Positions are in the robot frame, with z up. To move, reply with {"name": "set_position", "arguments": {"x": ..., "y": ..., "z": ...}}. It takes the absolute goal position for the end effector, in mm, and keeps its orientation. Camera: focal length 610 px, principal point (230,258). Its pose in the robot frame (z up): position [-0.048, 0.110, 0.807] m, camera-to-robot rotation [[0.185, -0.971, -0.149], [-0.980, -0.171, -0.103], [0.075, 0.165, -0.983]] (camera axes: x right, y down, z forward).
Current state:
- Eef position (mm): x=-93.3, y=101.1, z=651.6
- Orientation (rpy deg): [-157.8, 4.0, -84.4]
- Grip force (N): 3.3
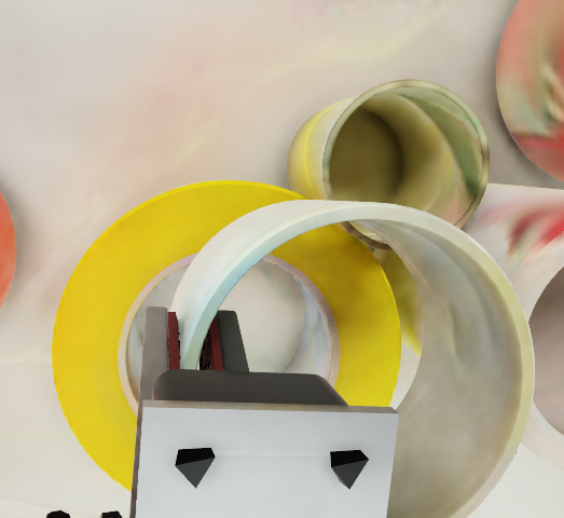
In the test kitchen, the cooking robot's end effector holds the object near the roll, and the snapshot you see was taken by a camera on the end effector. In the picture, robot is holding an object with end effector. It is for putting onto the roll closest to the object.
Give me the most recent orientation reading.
[-157.8, 4.0, -84.4]
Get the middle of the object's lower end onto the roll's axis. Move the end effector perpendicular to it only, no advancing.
{"name": "set_position", "arguments": {"x": -114.4, "y": 119.7, "z": 651.6}}
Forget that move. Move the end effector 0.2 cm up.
{"name": "set_position", "arguments": {"x": -93.3, "y": 101.1, "z": 653.6}}
